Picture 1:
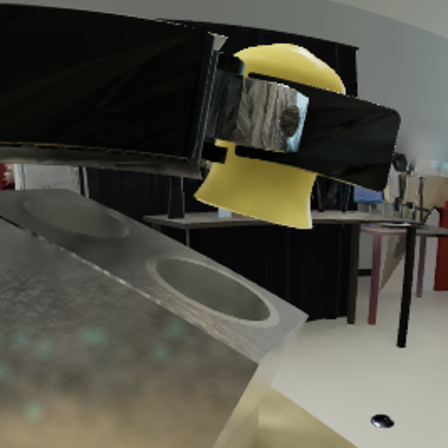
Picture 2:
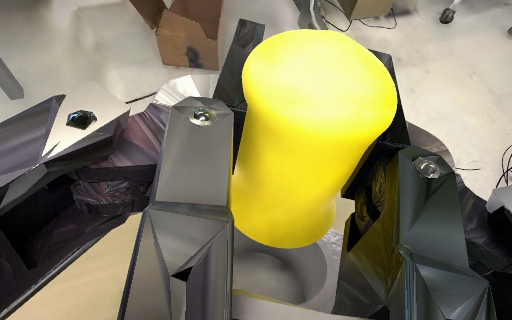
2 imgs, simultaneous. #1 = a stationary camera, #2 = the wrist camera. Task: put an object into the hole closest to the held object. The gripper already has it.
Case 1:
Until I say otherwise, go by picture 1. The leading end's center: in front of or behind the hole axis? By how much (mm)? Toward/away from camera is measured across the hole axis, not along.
behind, 6 mm
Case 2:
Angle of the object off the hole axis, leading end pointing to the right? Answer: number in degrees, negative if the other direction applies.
+10
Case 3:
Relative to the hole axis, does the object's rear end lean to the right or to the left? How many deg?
left, 10 deg
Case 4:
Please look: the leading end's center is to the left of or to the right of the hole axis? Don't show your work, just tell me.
right
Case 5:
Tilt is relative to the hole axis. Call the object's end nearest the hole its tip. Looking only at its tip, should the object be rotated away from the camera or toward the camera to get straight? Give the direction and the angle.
Away from the camera, 2°
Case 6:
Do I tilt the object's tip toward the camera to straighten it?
No.
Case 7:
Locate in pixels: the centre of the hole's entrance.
[214, 287]
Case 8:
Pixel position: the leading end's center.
[253, 211]
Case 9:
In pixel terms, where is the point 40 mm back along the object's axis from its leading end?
[286, 78]
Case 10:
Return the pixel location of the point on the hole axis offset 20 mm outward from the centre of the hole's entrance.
[243, 225]
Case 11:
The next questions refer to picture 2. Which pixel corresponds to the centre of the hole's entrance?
[276, 255]
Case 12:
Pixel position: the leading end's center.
[278, 196]
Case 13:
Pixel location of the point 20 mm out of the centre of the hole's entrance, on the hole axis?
[295, 213]
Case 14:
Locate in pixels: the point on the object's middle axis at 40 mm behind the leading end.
[320, 81]
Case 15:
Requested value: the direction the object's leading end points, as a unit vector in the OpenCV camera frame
[-0.18, 0.67, 0.72]
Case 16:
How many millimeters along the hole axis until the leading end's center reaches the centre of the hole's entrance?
24 mm
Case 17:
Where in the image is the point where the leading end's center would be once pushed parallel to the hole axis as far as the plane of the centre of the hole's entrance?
[258, 247]
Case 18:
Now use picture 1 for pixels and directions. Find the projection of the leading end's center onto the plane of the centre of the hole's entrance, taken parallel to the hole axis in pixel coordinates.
[219, 283]
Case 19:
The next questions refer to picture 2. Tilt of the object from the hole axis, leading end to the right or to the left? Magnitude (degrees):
0 deg
